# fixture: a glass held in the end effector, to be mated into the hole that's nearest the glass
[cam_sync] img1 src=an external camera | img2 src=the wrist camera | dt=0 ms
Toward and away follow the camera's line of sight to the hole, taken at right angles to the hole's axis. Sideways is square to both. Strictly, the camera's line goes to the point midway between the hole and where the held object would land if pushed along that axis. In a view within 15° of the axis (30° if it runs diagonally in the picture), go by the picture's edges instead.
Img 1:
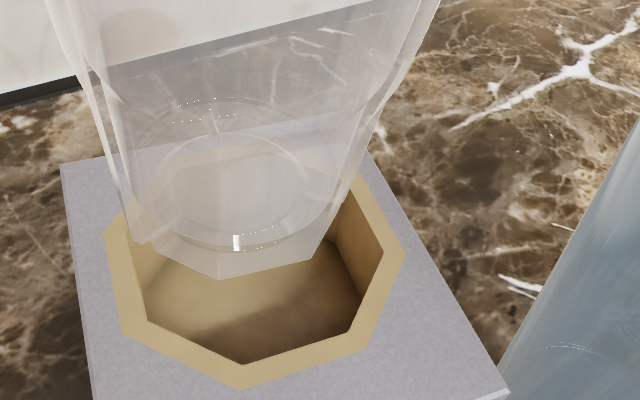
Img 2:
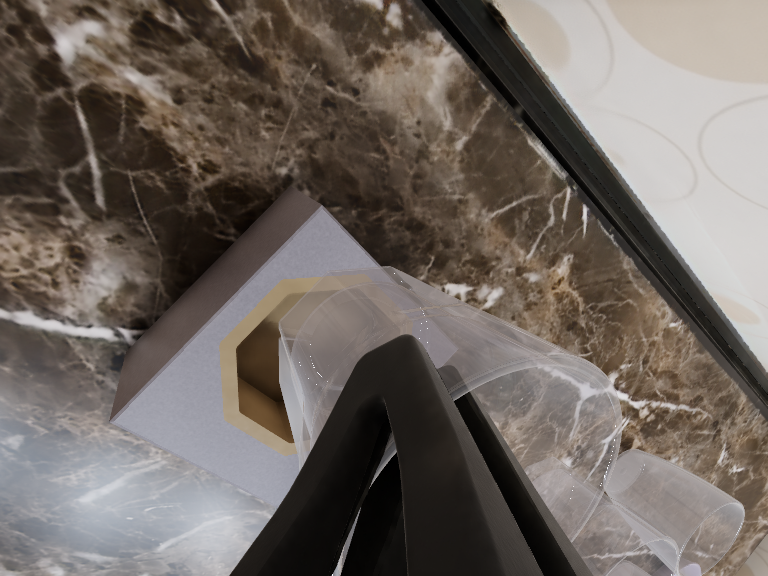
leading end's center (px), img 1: (233, 187)
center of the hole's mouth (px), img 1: (256, 242)
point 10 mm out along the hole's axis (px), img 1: (256, 221)
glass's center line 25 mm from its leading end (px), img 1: (236, 123)
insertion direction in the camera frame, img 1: [-0.09, 0.64, 0.76]
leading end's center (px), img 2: (354, 339)
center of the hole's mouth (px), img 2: (323, 368)
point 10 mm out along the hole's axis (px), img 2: (330, 380)
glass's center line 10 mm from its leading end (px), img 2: (364, 351)
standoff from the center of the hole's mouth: 0.0050 m
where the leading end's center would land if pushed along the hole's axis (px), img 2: (350, 334)
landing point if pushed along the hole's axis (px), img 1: (233, 198)
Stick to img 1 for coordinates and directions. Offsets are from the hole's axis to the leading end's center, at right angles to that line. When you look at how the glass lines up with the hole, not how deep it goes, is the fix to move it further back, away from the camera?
No
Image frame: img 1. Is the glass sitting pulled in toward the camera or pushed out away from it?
Pushed out away from the camera, 16.7 mm.
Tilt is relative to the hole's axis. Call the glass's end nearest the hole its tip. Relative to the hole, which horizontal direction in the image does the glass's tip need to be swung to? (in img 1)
Right
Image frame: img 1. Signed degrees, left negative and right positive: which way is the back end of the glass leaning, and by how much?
+3°
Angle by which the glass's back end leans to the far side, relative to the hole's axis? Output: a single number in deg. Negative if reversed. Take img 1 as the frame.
1
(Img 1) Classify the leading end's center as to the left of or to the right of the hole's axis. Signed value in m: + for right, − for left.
-0.0066
